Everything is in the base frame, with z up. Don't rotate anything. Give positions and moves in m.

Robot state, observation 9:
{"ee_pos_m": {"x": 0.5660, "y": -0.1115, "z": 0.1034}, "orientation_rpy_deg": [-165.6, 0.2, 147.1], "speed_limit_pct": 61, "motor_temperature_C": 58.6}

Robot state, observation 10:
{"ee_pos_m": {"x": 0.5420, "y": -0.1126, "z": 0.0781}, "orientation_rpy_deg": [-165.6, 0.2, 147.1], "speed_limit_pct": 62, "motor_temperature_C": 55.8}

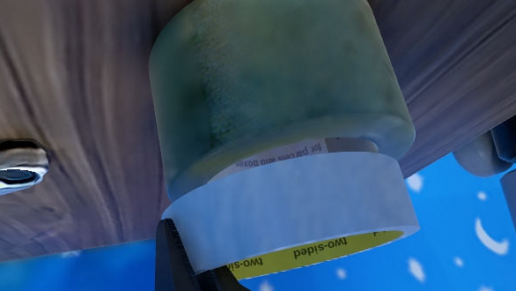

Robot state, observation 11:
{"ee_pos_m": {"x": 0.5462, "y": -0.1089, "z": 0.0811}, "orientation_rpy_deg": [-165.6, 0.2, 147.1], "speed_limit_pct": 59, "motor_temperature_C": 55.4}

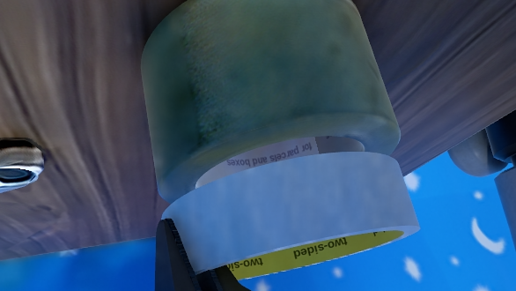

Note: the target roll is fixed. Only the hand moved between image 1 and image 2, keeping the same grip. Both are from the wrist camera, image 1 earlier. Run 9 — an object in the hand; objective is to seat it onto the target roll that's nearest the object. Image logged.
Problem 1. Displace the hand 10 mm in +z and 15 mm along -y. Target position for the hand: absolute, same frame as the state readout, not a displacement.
{"x": 0.5462, "y": -0.1239, "z": 0.0911}
